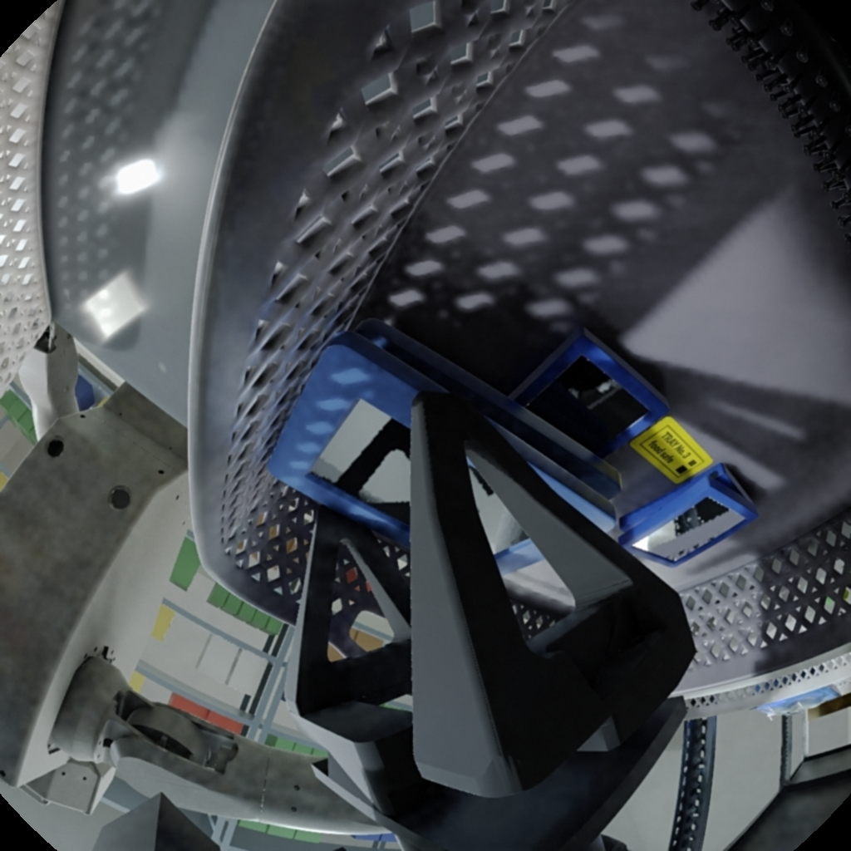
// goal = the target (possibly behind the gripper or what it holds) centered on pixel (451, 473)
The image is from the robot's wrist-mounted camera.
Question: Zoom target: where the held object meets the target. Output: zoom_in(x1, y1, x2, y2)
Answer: zoom_in(110, 130, 640, 660)
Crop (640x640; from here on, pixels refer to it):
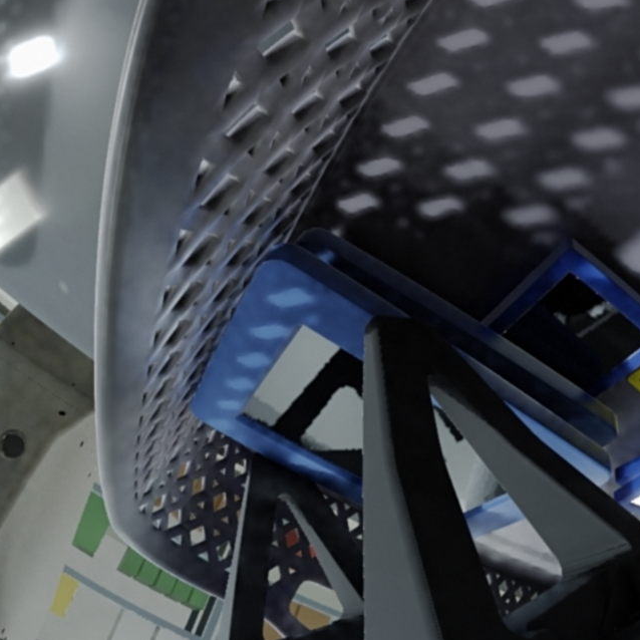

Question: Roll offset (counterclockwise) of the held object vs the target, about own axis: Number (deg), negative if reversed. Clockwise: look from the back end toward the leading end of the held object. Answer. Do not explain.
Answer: -3.9

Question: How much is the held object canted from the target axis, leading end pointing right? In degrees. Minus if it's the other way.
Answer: -1.1

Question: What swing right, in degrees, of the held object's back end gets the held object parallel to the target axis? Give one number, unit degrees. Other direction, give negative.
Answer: -1.1

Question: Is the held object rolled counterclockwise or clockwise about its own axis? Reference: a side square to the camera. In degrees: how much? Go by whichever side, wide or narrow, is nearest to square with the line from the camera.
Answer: Clockwise, 25.7°

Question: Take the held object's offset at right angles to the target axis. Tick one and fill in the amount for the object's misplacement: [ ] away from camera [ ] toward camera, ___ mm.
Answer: Toward camera, 4 mm

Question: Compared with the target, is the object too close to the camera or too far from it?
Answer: Too close

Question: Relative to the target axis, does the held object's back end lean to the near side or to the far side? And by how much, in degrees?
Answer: Near side, 0.2°

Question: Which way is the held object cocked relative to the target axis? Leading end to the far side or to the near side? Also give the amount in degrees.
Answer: Far side, 0.2°
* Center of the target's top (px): (412, 415)
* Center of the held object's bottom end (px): (394, 429)
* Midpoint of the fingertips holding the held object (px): (319, 402)
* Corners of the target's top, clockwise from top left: (298, 232), (626, 435), (475, 517), (225, 391)
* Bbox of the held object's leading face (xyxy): [194, 230, 618, 531]
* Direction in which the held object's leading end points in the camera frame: [0.21, -0.69, 0.69]
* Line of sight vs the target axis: 52.4°
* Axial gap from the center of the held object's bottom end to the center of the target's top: 9 mm
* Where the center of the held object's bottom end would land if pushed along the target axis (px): (401, 404)
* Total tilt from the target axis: 1.1°
